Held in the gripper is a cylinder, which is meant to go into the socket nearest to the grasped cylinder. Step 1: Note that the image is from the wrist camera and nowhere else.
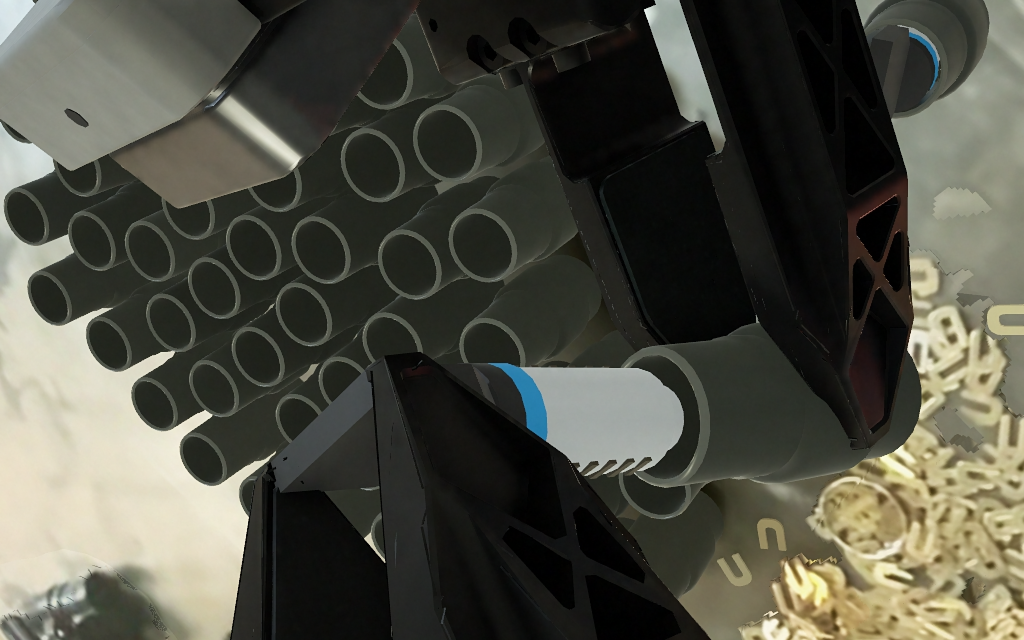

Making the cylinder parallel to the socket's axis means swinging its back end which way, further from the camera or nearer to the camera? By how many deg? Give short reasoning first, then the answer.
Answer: Leading end at (656, 418)
50 mm back along its center line: (380, 429)
If it were straight, that would be at (347, 458)
The difference has a component of 30.9 px nearer to the camera
At about 4.03 px/mm, that's 30.9 / 4.03 = 7.7 mm
Its back end leans asin(7.7 / 50) = 9° that way, so its leading end points further from the camera
Final answer: Further, 9°
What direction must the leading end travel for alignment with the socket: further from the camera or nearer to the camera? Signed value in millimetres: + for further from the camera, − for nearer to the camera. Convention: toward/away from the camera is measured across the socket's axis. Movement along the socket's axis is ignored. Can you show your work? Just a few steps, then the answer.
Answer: Leading end at (656, 418), socket at (654, 417)
Gap along the axis ≈ 2.0 mm
Pushed straight in, it lands at (666, 417)
Its miss has a component of 12.2 px nearer to the camera
Scale that way ≈ 4.63 px/mm
Offset = 12.2 / 4.63 = 2.6 mm
Final answer: +2.6
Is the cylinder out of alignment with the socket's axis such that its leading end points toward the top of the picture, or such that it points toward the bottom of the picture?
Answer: Down
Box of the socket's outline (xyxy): [613, 354, 698, 479]
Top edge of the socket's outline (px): (645, 355)
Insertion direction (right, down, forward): [0.81, -0.05, 0.58]
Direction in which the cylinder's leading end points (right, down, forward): [0.72, 0.03, 0.69]
